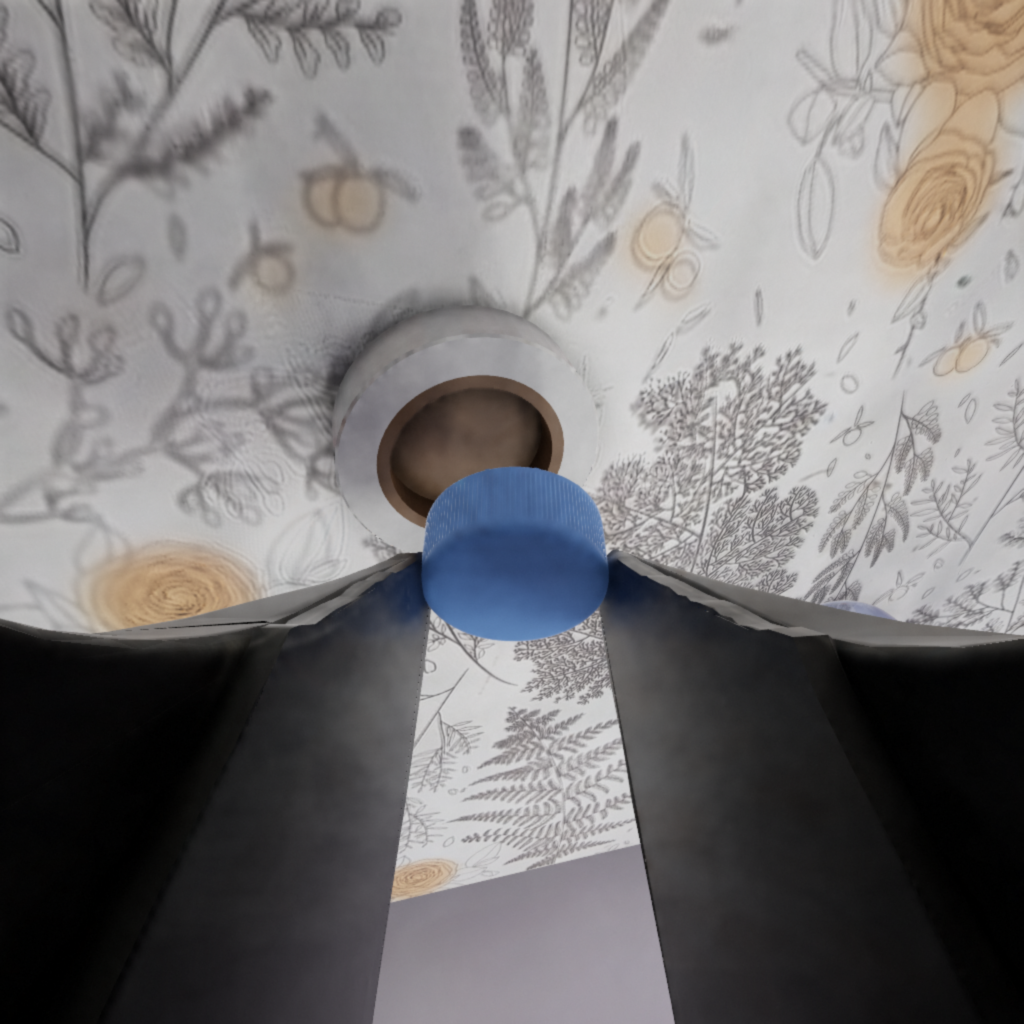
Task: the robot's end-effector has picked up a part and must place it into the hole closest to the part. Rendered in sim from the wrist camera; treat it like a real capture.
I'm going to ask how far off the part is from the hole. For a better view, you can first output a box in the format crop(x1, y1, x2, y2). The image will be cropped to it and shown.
crop(290, 300, 720, 730)
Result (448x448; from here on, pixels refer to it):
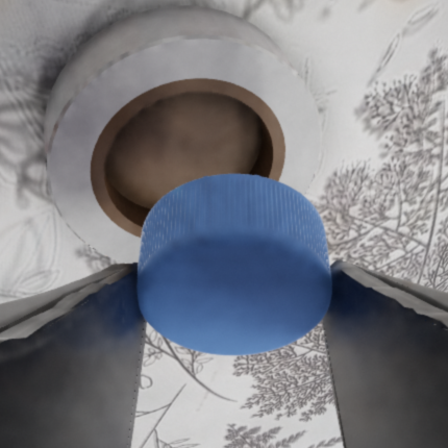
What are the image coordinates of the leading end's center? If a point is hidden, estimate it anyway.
[233, 241]
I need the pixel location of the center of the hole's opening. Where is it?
[191, 168]
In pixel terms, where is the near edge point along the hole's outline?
[164, 97]
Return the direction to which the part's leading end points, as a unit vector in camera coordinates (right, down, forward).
[-0.01, -0.71, 0.71]
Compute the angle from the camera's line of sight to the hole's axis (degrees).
37°
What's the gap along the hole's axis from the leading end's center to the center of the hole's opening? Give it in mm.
26.0 mm
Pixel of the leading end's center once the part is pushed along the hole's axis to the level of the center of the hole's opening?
[202, 160]
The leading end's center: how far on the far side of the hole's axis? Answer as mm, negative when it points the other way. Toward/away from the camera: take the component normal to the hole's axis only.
-1.1
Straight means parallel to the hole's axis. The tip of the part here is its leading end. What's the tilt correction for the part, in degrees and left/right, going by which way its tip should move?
14° left
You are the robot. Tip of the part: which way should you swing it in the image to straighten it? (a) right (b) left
b
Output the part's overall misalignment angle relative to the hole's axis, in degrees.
14°
